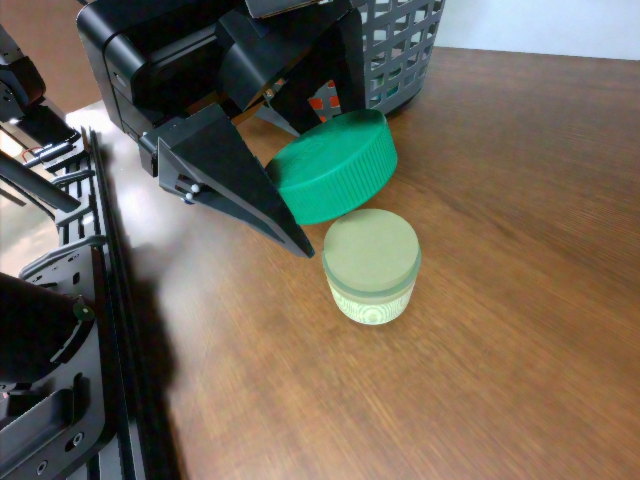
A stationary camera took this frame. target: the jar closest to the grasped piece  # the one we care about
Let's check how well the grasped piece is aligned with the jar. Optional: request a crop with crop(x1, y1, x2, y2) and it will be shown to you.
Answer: crop(210, 90, 450, 330)
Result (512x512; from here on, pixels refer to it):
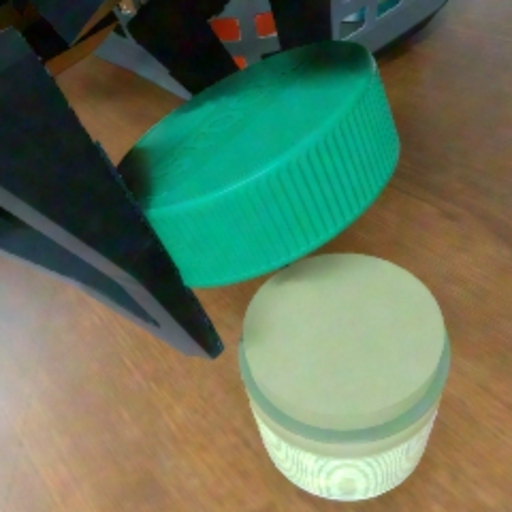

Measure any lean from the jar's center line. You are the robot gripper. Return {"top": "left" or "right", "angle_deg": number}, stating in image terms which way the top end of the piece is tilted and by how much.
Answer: {"top": "left", "angle_deg": 16}

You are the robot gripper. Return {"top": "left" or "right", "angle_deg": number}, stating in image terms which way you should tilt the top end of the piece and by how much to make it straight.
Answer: {"top": "right", "angle_deg": 16}

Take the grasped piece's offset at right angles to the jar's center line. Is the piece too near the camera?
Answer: No

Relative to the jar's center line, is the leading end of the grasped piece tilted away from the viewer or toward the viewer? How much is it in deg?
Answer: Toward, 10°

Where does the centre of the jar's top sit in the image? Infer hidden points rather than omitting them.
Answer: x=338, y=324

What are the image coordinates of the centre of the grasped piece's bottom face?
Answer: x=261, y=192

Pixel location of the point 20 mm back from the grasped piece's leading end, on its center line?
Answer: x=225, y=119

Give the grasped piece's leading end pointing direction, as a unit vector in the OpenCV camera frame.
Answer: [0.44, 0.66, 0.61]

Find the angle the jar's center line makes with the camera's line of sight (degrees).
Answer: 36°

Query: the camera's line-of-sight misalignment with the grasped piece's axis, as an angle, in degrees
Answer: 64°

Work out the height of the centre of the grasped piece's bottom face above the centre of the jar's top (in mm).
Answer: 44.0 mm

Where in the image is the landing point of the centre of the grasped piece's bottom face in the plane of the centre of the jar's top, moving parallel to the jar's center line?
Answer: x=280, y=301
